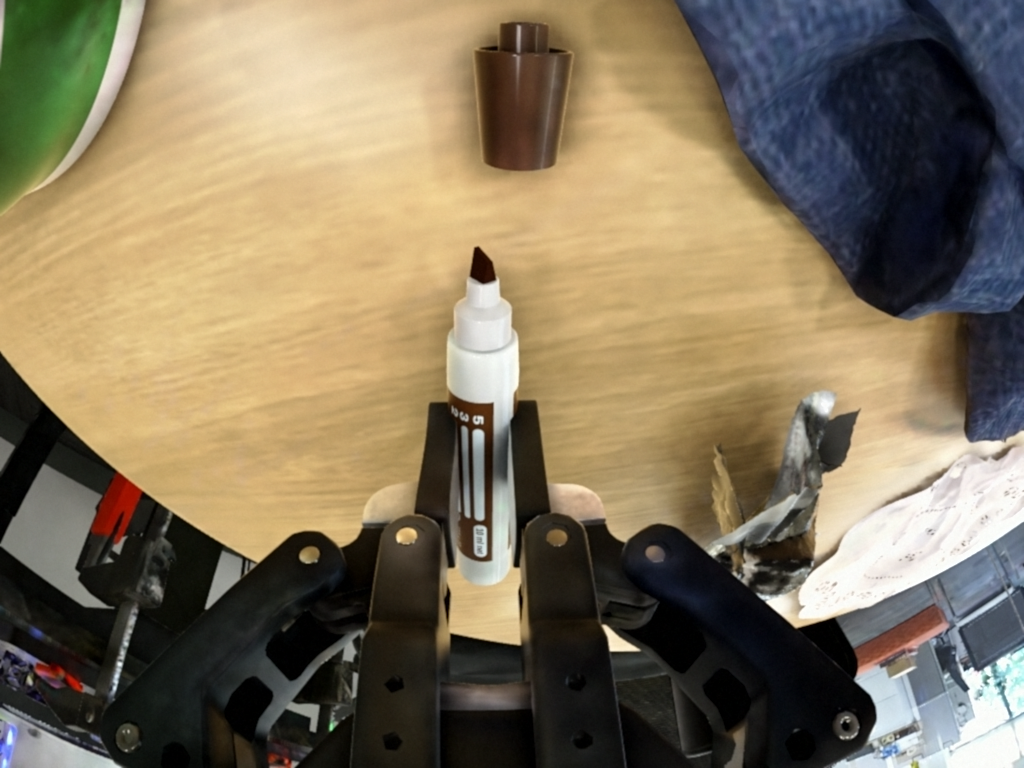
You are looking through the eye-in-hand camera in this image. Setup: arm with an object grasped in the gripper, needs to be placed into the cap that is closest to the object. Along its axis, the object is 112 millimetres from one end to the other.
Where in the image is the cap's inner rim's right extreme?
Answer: (553, 161)
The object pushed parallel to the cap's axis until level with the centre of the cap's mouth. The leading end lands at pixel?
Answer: (481, 172)
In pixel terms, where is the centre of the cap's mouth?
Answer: (519, 160)
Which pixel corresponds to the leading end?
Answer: (481, 249)
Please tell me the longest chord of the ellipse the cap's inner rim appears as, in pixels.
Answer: 69
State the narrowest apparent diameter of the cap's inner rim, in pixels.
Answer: 19
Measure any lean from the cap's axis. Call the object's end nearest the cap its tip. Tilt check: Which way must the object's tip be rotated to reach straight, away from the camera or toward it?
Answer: The tip must be rotated 6° toward the camera.
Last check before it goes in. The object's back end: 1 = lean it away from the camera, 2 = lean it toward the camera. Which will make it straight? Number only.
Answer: 1
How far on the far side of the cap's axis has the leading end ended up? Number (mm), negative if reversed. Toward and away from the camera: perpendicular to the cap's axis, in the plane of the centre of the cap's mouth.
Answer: -8.9
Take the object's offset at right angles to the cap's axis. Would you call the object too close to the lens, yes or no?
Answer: Yes
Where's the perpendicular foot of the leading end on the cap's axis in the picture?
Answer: (516, 231)
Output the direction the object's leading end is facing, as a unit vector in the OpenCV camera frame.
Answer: [0.04, -0.80, -0.60]
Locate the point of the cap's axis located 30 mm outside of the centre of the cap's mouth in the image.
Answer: (515, 283)
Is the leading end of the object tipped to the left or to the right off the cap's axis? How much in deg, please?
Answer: 1° right
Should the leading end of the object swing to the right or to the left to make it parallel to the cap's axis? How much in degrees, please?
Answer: 1° left
